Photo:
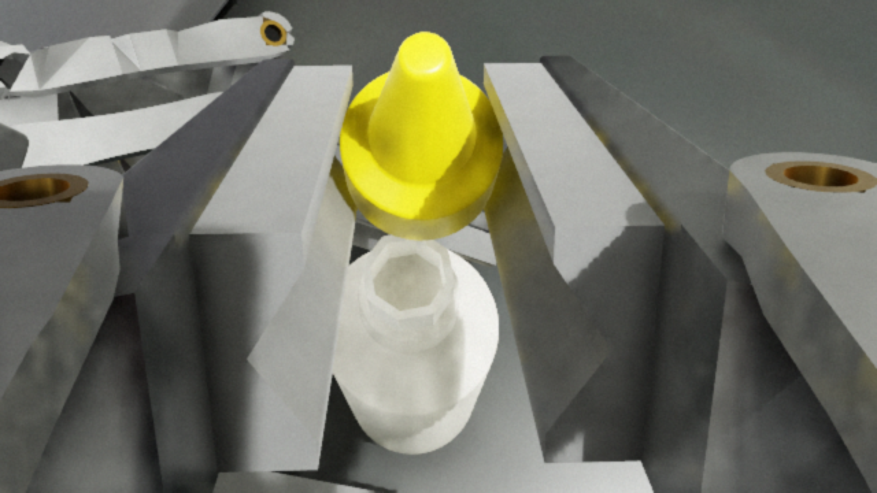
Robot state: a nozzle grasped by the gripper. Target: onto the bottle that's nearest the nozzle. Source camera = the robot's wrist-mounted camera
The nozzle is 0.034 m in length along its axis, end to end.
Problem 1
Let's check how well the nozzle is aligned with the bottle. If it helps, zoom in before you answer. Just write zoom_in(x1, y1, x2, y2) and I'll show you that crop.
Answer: zoom_in(190, 0, 610, 420)
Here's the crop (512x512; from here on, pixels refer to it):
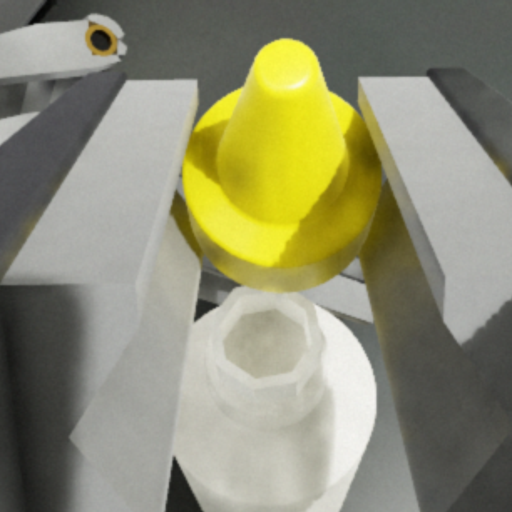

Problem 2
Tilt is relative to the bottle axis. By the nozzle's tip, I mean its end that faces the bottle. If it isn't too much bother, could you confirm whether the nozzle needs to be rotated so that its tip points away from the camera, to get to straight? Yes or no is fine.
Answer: No

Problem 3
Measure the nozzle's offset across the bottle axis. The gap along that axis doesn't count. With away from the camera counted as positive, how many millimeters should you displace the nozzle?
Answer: -5.9 mm

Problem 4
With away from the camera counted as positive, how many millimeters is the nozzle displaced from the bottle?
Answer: 5.9 mm
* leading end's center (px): [281, 207]
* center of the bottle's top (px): [265, 333]
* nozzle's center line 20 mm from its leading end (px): [283, 134]
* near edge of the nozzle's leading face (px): [282, 295]
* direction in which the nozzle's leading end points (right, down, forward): [-0.03, 0.25, 0.97]
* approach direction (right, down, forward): [-0.02, 0.31, 0.95]
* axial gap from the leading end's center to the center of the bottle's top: 29.7 mm
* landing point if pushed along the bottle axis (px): [280, 291]
